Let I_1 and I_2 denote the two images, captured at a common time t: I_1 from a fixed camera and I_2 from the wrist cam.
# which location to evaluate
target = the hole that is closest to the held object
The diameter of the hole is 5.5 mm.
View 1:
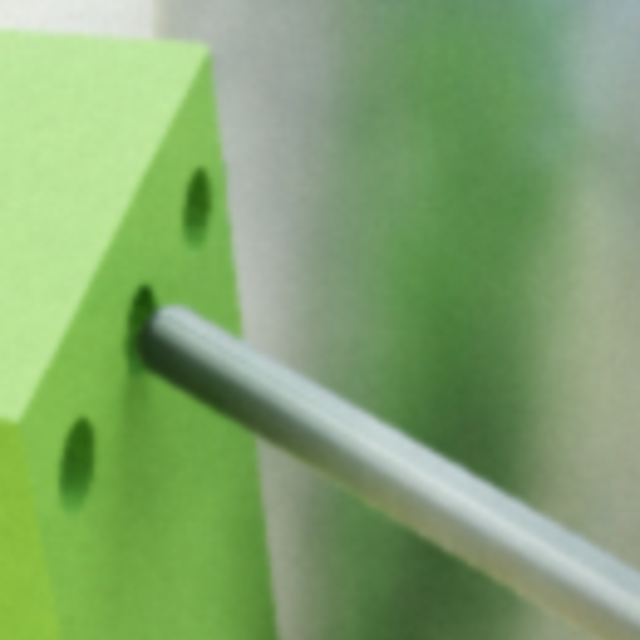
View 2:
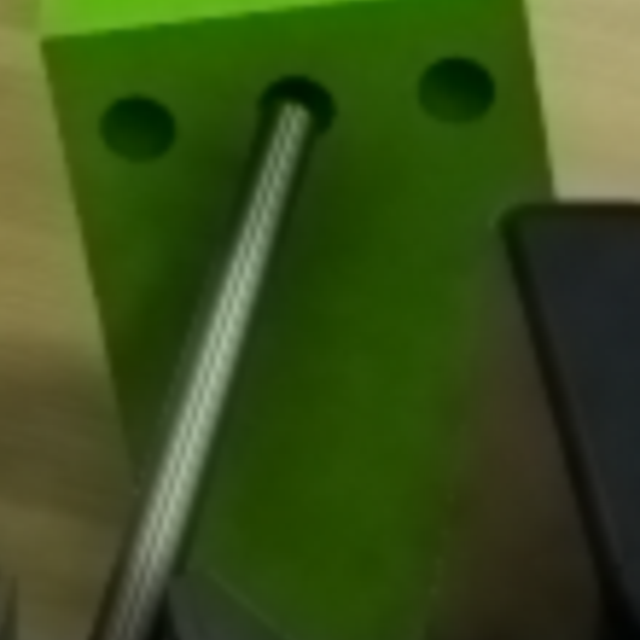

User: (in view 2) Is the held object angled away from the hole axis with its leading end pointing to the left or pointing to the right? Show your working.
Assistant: Leading end at [292, 112]
30 mm back along its center line: [164, 516]
If it were straight, that would be at [297, 435]
The difference has a component of 135.9 px to the left
At about 16.51 px/mm, that's 135.9 / 16.51 = 8.2 mm
Its rear end leans asin(8.2 / 30) = 16° that way, so its leading end points to the right
=> Right
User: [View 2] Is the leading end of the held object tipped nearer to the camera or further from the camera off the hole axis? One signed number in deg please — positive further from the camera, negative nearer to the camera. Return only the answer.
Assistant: -17
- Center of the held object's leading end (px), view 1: [150, 329]
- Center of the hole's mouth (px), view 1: [141, 331]
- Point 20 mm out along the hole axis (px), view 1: [485, 368]
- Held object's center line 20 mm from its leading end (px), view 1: [449, 505]
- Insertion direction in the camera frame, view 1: [-0.95, -0.08, 0.29]
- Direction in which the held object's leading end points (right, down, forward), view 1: [-0.82, -0.45, 0.37]
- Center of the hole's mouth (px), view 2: [296, 110]
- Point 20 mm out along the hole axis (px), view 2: [299, 310]
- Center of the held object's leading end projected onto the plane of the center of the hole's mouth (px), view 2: [292, 105]
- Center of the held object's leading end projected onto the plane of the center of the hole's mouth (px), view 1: [139, 328]
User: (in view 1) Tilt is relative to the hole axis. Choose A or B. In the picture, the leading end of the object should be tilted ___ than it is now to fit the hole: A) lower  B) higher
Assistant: A
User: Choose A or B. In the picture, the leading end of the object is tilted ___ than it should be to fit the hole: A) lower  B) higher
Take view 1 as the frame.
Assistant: B
